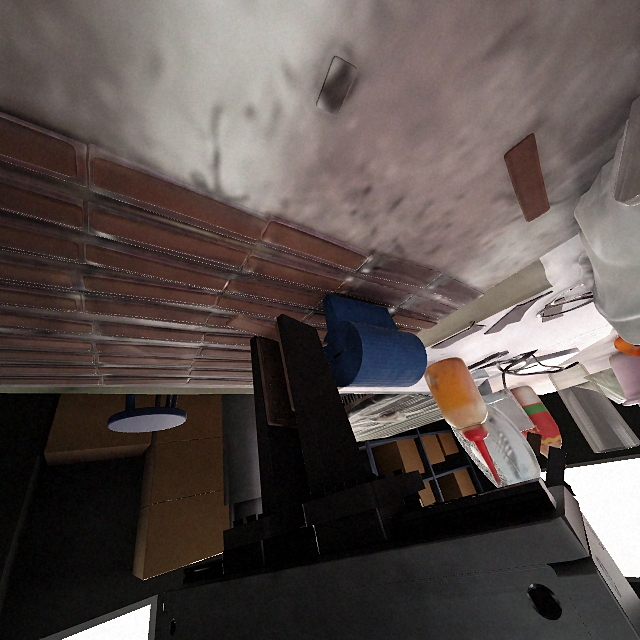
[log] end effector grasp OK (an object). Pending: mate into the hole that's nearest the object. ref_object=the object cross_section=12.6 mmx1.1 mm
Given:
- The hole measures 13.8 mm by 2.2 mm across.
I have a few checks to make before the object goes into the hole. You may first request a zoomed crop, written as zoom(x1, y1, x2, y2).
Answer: zoom(260, 290, 380, 410)
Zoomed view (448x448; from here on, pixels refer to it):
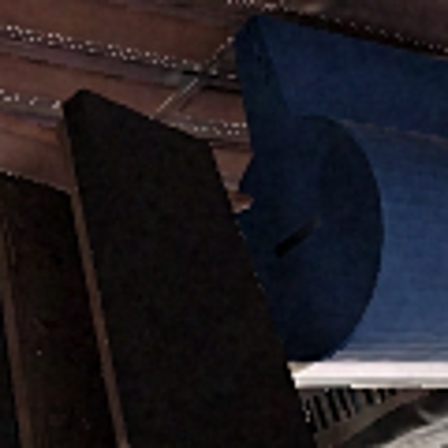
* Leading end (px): (228, 214)
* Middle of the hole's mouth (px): (298, 237)
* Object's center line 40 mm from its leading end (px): (47, 158)
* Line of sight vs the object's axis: 41 degrees
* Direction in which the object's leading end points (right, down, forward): [0.63, 0.27, 0.73]
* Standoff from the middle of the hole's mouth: 12.3 mm
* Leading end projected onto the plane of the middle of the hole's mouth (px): (286, 220)
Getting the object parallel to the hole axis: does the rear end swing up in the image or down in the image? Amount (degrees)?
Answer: Down, 7 degrees
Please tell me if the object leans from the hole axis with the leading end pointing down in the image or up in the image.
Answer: Down
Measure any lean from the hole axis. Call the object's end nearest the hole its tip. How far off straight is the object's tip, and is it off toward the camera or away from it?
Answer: 15°, away from the camera
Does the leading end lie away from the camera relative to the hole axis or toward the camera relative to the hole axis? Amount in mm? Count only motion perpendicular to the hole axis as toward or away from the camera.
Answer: Away, 3.5 mm
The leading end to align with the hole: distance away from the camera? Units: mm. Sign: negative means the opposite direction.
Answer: -3.5
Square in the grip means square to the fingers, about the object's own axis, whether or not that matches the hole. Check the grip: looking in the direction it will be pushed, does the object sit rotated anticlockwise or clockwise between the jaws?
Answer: It sits rotated clockwise between the jaws.
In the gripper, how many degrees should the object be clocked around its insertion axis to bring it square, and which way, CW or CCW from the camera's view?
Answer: 9° CCW
